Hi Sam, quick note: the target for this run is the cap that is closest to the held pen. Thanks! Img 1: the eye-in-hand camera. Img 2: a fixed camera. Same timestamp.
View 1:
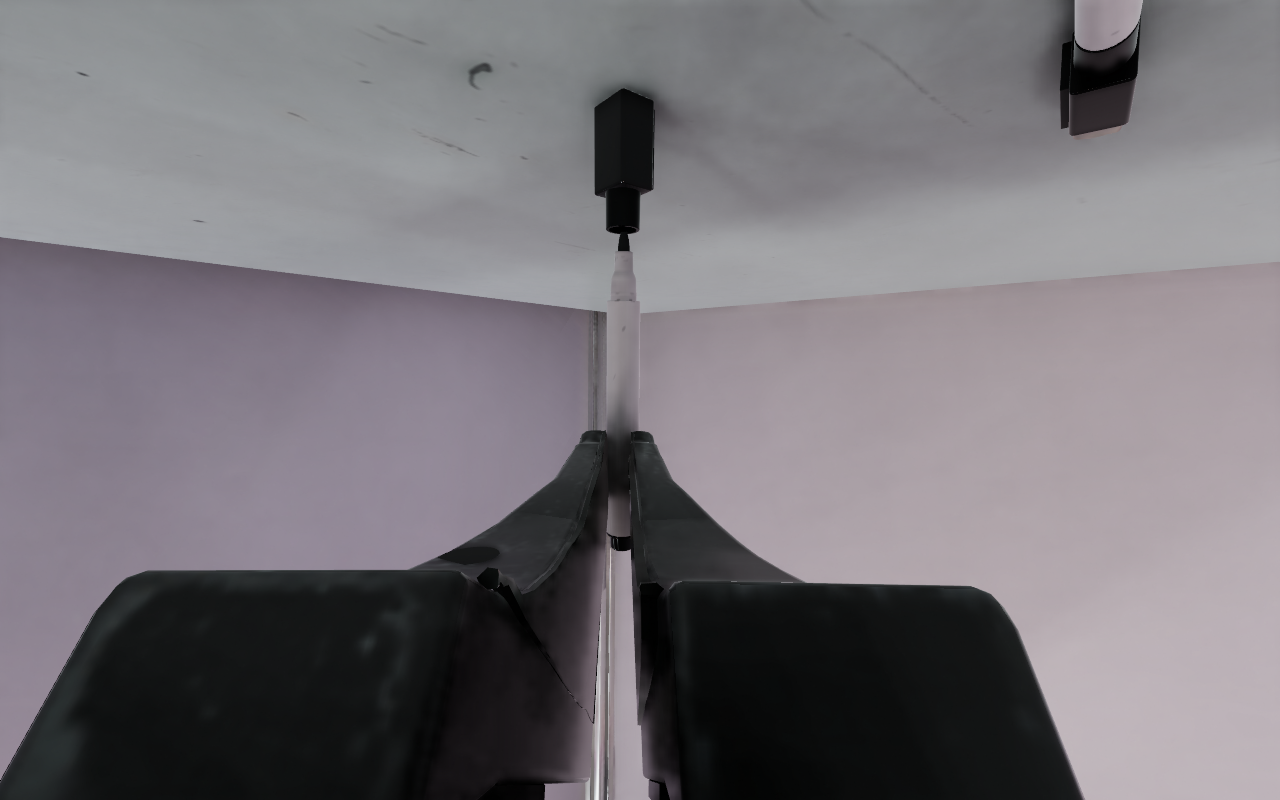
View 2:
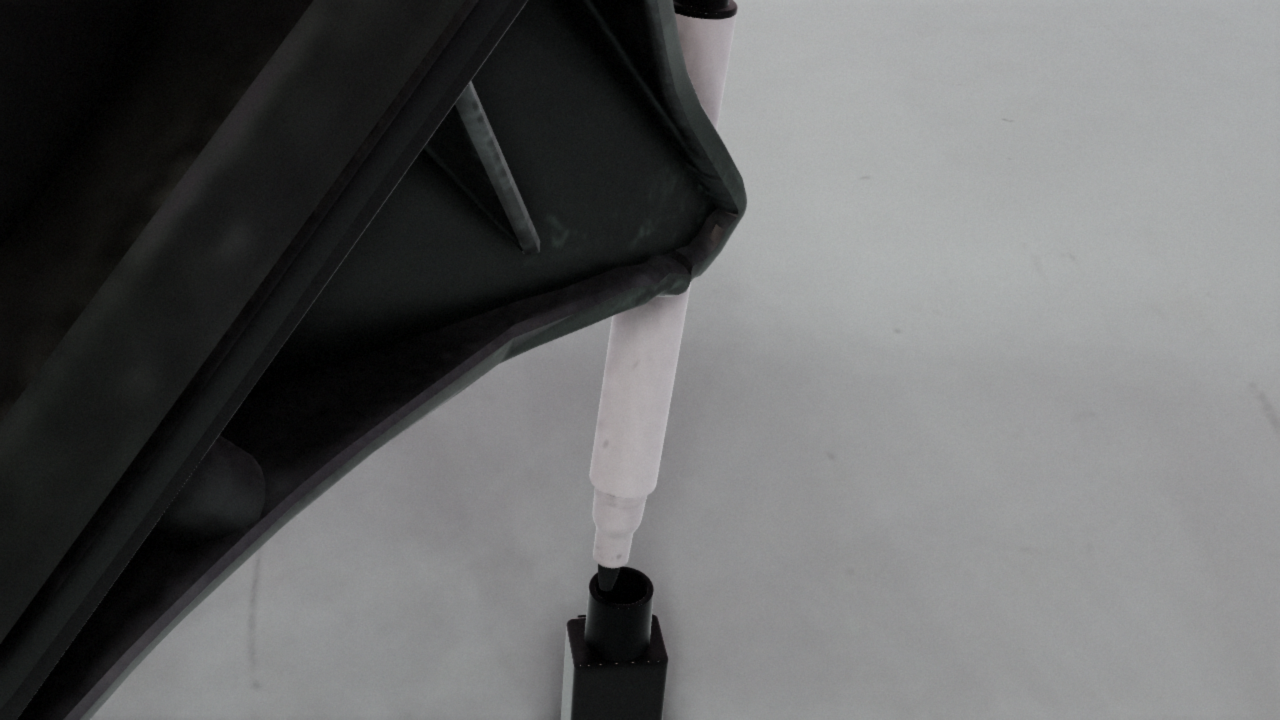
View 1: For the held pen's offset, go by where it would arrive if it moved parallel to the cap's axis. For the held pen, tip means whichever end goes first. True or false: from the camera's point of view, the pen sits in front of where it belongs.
True
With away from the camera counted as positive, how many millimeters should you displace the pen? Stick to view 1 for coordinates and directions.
2.9 mm
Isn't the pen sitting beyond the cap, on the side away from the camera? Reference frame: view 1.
No
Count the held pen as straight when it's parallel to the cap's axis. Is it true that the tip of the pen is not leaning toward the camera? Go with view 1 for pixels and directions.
No
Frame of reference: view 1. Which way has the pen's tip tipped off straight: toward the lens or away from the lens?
Toward the lens, by 6°.
